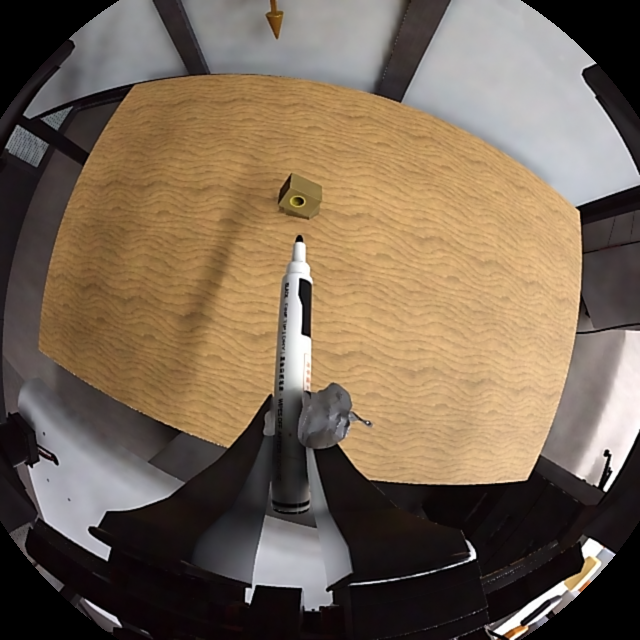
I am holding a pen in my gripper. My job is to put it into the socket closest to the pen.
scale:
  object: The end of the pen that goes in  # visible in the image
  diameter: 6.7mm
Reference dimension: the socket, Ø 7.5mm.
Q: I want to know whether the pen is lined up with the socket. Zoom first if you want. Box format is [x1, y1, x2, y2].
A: [250, 180, 360, 290]
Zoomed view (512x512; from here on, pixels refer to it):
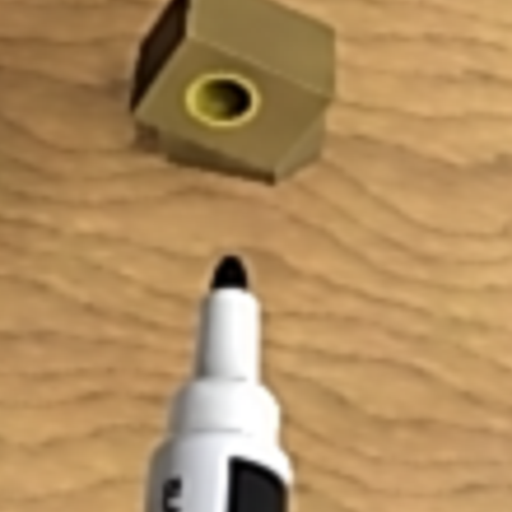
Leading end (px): (231, 257)
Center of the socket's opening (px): (222, 100)
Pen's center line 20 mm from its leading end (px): (222, 401)
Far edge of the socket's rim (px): (220, 121)
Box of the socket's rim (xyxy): [191, 77, 252, 121]
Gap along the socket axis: 23.1 mm
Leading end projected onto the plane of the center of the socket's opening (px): (240, 122)
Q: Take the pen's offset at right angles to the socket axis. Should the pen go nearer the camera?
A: Yes
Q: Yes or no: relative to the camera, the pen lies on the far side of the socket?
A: Yes
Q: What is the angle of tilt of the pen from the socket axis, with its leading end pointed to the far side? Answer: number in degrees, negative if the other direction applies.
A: 0
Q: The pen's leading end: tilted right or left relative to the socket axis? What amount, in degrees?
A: 0°
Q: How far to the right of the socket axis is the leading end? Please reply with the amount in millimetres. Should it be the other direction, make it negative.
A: 2.5
